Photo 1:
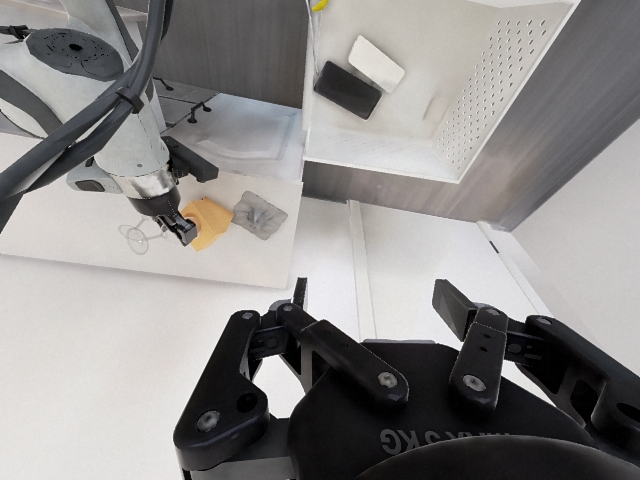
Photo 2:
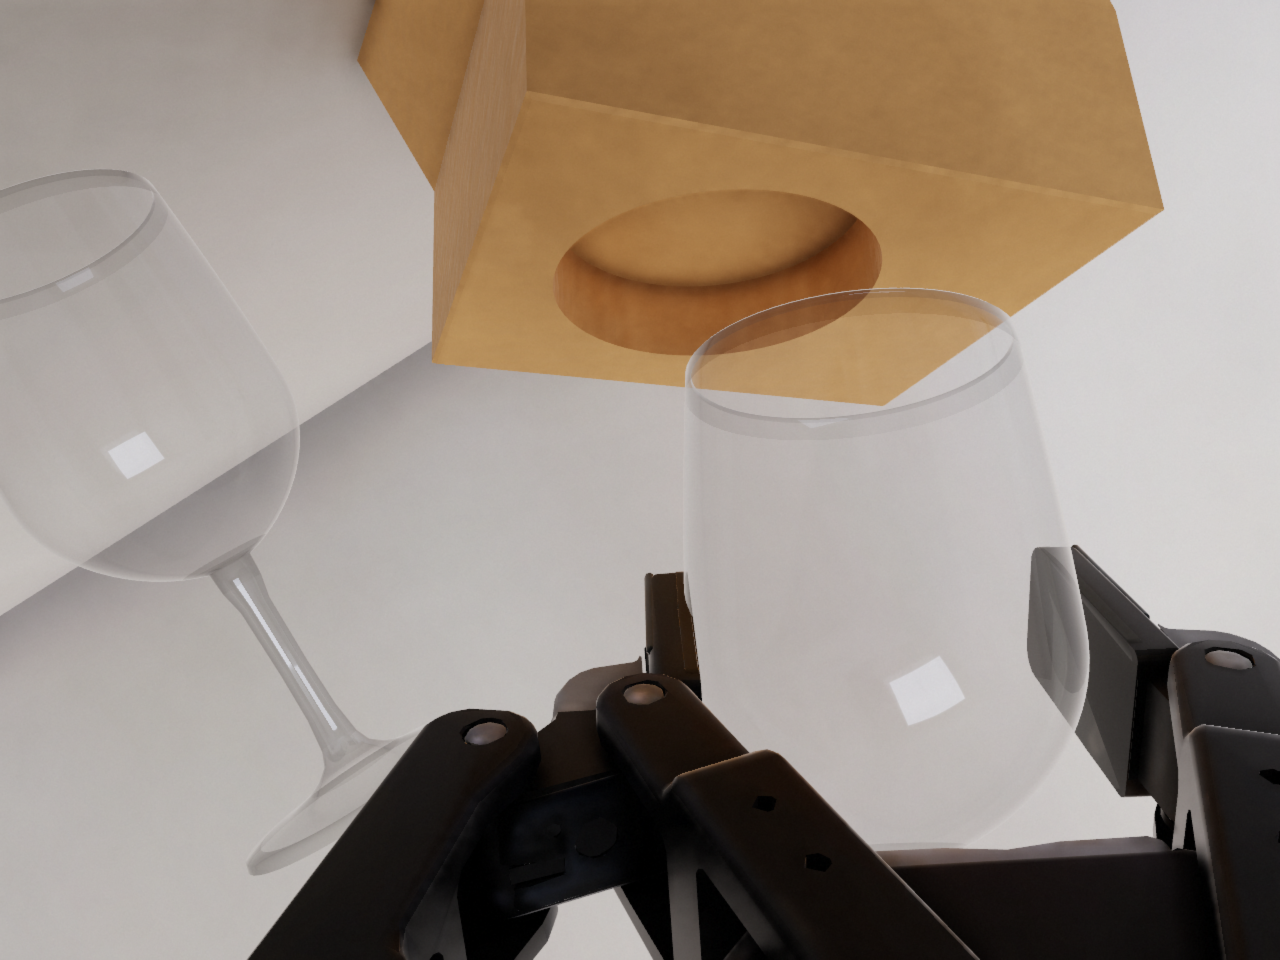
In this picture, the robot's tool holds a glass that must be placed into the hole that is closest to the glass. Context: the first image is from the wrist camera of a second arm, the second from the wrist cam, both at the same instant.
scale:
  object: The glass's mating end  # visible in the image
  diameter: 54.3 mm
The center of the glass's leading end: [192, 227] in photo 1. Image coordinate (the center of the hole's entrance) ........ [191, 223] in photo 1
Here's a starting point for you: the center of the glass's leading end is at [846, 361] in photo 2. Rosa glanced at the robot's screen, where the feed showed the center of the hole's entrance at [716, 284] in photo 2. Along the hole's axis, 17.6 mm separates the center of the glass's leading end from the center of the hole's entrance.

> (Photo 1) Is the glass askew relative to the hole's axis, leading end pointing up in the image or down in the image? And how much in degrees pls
up, 1°

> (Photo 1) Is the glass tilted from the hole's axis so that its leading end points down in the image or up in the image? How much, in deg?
up, 1°

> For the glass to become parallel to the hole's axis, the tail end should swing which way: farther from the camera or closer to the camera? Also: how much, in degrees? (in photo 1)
closer, 1°

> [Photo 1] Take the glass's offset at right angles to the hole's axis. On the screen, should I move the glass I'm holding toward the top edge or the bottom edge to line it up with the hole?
top

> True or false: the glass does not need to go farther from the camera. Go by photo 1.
False

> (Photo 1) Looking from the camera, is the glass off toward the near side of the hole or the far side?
Near side
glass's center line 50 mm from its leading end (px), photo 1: [174, 232]
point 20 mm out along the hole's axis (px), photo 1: [185, 225]
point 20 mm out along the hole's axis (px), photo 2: [725, 393]
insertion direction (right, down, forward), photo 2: [-0.05, -0.95, 0.32]
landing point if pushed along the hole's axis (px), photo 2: [834, 265]
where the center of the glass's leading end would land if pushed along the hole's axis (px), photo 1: [198, 226]
